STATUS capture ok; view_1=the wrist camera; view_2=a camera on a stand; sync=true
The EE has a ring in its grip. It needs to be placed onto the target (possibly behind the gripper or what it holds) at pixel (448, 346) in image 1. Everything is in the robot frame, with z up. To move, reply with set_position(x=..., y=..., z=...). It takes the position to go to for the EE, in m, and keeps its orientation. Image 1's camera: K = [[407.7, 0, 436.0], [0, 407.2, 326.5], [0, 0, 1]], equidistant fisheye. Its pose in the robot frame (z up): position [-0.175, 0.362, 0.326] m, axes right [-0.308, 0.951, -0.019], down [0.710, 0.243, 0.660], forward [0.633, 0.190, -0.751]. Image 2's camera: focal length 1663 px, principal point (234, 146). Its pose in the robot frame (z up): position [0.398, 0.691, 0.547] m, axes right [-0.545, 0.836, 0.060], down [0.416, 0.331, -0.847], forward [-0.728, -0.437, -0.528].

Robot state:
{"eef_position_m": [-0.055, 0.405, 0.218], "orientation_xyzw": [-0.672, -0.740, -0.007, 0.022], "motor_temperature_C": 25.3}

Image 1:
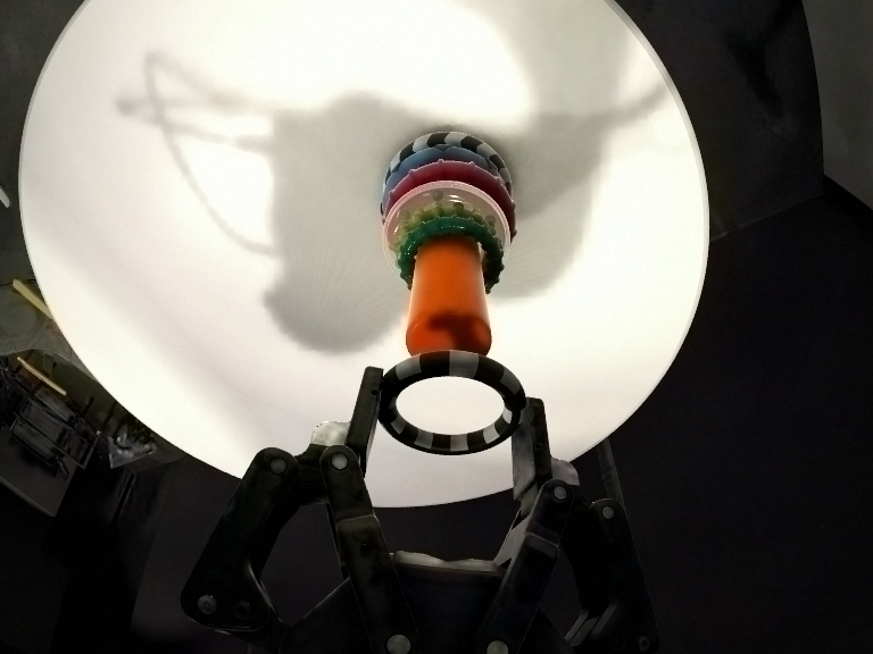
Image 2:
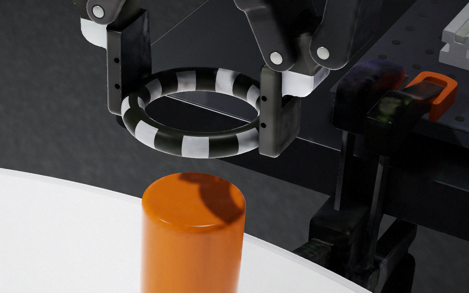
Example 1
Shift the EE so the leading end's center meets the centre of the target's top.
set_position(x=-0.053, y=0.405, z=0.185)
